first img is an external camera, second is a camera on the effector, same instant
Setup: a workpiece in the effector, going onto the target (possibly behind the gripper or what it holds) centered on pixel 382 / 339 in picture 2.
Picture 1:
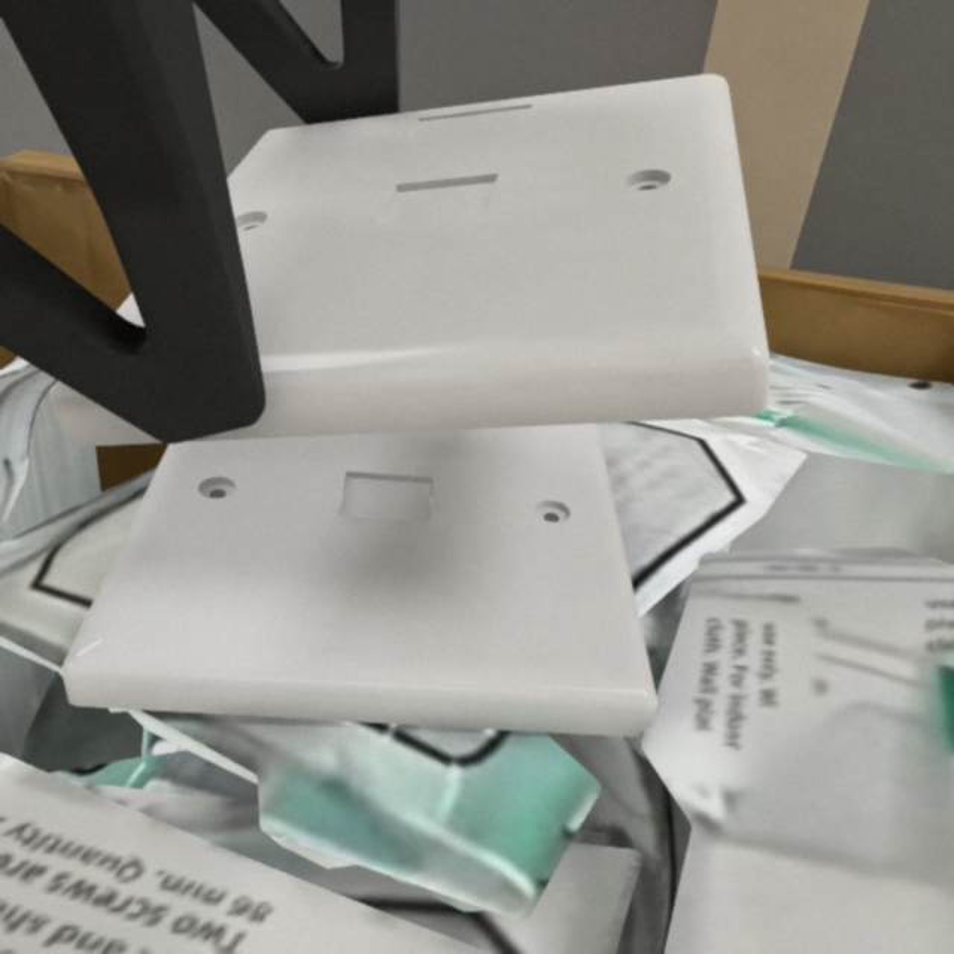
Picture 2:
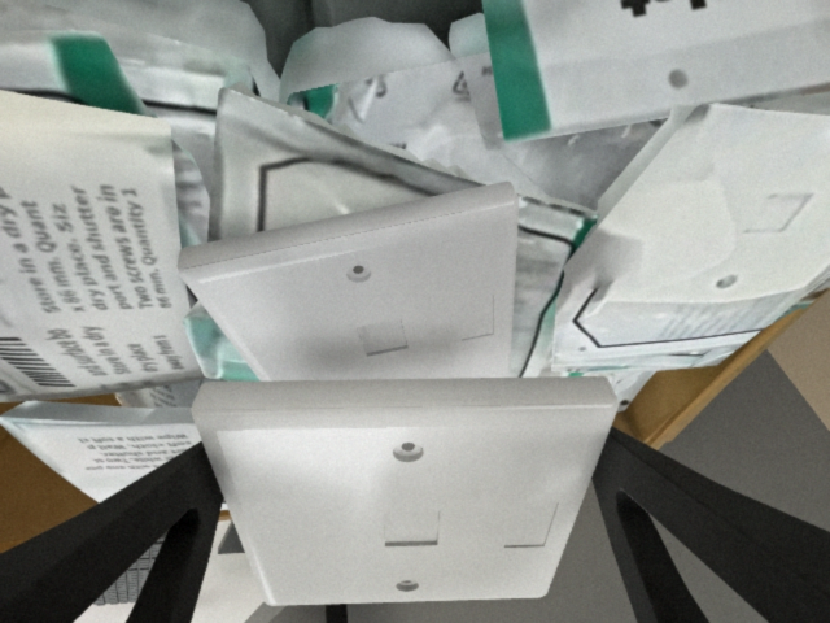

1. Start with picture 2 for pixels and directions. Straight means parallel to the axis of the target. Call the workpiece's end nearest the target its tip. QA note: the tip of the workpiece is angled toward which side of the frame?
Right
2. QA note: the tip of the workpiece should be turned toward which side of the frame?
Left
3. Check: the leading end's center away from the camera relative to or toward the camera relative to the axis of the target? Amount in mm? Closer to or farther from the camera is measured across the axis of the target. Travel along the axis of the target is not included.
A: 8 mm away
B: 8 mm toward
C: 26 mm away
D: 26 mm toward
A
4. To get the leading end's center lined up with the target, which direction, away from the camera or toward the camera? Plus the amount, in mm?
toward, 8 mm
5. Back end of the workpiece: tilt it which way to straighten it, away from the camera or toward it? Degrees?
Away from the camera, 15°
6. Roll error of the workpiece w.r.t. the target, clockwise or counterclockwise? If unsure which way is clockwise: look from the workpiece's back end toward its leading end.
clockwise
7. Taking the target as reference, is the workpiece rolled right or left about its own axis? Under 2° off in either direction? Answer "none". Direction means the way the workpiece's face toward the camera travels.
right
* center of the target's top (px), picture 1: (386, 494)
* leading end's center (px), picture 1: (448, 255)
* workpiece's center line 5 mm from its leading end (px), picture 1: (442, 226)
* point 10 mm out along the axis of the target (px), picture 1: (388, 449)
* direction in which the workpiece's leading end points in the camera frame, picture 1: [0.17, 0.75, 0.64]
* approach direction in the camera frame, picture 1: [-0.09, 0.82, 0.57]
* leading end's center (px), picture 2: (407, 497)
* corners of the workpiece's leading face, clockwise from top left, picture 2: (198, 381), (610, 375), (541, 572), (268, 580)
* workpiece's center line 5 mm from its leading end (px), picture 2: (407, 514)
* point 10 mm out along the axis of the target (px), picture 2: (386, 365)
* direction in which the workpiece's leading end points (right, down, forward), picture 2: [-0.03, -0.59, 0.80]
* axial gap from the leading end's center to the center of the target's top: 47 mm
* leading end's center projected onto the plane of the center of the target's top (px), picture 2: (385, 353)
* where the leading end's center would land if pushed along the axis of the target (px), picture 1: (430, 499)
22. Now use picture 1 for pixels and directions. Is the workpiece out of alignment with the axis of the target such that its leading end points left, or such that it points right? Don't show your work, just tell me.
right
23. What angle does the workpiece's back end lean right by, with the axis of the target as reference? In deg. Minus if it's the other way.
-15
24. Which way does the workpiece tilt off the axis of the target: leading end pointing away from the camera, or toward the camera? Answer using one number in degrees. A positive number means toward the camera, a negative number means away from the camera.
-5
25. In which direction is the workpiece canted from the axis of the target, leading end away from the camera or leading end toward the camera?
away
